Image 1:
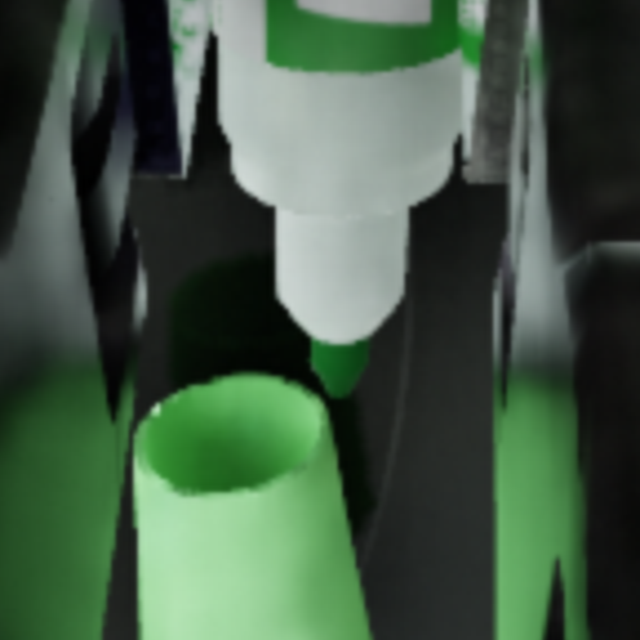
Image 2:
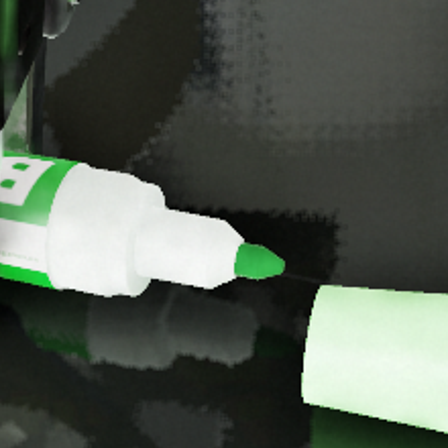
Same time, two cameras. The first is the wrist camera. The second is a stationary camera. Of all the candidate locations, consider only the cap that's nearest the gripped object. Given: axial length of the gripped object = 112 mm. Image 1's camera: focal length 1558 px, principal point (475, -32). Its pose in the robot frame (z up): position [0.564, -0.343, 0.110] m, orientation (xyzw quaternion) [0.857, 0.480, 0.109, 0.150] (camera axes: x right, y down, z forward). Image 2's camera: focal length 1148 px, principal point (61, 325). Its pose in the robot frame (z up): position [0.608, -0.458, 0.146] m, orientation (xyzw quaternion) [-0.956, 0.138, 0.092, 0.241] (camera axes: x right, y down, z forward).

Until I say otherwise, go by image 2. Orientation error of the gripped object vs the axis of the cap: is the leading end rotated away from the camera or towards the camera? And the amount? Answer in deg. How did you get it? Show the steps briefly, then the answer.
Leading end at (283, 267)
30 mm back along its center line: (73, 227)
If it were straight, that would be at (67, 240)
The difference has a component of 3.0 px away from the camera
At about 2.39 px/mm, that's 3.0 / 2.39 = 1.3 mm
Its tail end leans asin(1.3 / 30) = 2° that way, so its leading end points towards the camera
=> Towards, 2°

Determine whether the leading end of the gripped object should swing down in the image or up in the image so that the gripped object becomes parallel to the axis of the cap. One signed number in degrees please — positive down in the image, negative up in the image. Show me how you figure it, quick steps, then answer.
Leading end at (283, 267)
30 mm back along its center line: (73, 227)
If it were straight, that would be at (67, 240)
The difference has a component of 14.7 px up in the image
At about 7.19 px/mm, that's 14.7 / 7.19 = 2.0 mm
Its tail end leans asin(2.0 / 30) = 4° that way, so its leading end points down in the image
=> -4

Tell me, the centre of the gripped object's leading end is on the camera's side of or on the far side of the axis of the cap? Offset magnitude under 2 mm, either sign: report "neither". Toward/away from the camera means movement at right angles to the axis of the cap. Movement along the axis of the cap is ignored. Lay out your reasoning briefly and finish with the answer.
Image 2: leading end at (283, 267), cap at (313, 343)
Image 1: leading end at (339, 392), cap at (232, 432)
Let g be the gap along the axis, d the offset away from image 2's camera, and s the offset downward in image 2
s ≈ -9.3 mm
In image 2 it looks 5.3 mm out along the axis: 0.99 g - 0.12 d = 5.3
In image 1 it looks 8.2 mm across the axis (right is positive): 0.59 d - 0.81 s = 8.2
Solving: g = 5.5 mm, d = 1.1 mm
=> neither

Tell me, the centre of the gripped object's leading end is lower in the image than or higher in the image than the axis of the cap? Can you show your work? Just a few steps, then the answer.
Leading end at (283, 267), cap at (313, 343)
Gap along the axis ≈ 5.4 mm
Pushed straight in, it lands at (325, 272)
Its miss has a component of 72.3 px up in the image
Scale that way ≈ 7.79 px/mm
Offset = 72.3 / 7.79 = 9.3 mm
=> Higher
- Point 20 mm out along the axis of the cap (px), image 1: (206, 206)
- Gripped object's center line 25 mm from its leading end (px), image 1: (343, 87)
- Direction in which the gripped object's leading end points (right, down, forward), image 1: [-0.04, 0.93, 0.35]
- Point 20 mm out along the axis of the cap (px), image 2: (163, 322)
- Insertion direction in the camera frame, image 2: [0.93, 0.14, -0.33]
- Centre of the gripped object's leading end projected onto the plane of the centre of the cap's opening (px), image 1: (344, 452)
